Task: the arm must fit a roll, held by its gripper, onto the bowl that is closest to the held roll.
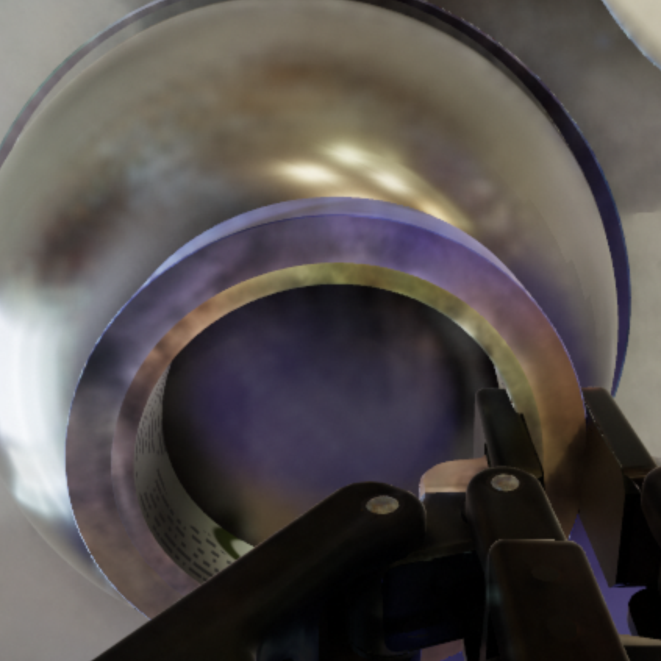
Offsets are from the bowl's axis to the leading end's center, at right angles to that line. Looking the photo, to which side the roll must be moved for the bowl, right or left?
Left

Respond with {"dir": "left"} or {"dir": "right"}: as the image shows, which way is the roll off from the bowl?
{"dir": "right"}

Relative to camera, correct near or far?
Far

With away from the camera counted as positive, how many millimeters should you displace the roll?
6.1 mm
